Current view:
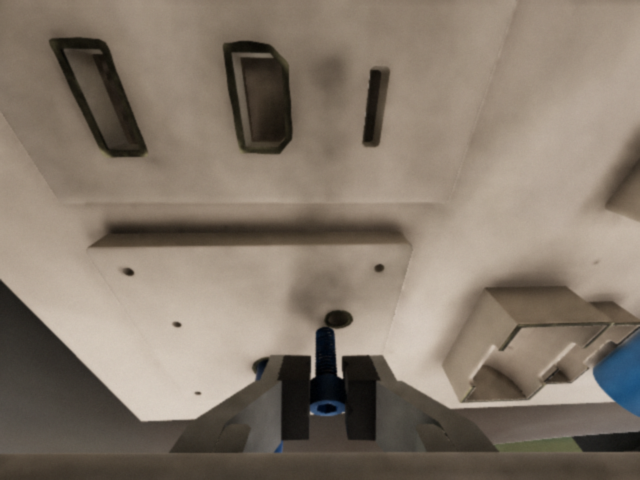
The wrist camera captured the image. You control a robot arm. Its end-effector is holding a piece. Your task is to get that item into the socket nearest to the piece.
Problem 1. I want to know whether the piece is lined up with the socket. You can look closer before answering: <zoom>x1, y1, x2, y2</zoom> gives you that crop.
<zoom>250, 280, 380, 410</zoom>
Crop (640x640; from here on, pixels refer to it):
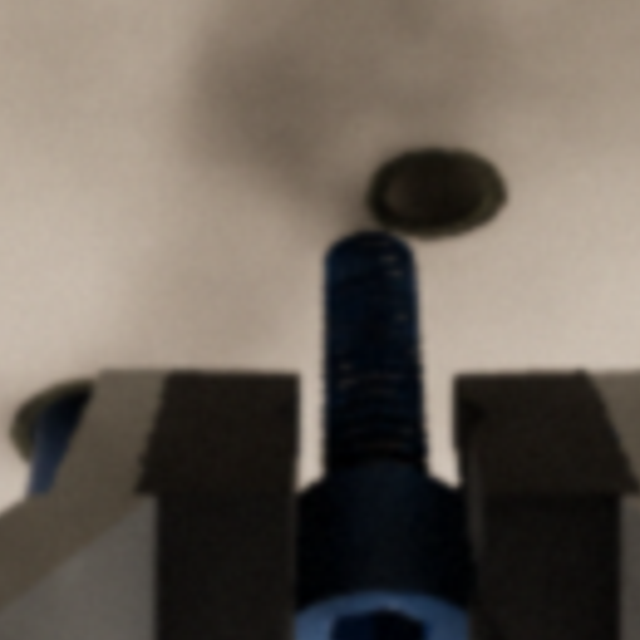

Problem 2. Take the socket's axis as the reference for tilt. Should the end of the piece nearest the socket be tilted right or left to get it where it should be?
left

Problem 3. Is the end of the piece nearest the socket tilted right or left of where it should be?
right

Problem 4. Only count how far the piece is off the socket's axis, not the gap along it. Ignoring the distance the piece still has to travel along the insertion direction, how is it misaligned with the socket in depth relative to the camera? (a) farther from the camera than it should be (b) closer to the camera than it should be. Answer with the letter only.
a

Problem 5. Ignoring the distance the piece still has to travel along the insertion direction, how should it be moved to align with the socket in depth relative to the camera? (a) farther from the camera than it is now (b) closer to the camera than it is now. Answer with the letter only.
b

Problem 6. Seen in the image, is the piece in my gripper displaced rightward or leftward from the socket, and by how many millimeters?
Leftward, 6.3 mm

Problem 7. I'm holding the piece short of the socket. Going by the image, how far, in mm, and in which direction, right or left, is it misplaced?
6.3 mm, left
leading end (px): (369,259)
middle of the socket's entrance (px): (435,195)
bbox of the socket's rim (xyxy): [384, 162, 484, 227]
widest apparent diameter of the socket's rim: 101 px
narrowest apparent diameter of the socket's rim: 65 px
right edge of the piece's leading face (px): (417,256)
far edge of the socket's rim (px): (437,228)
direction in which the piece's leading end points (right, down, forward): [-0.01, -0.56, 0.83]
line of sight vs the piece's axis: 56.2°
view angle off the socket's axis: 52.4°
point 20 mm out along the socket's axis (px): (464,423)
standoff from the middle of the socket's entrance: 3.2 mm
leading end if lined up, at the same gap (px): (439,227)
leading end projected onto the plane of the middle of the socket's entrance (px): (367,228)
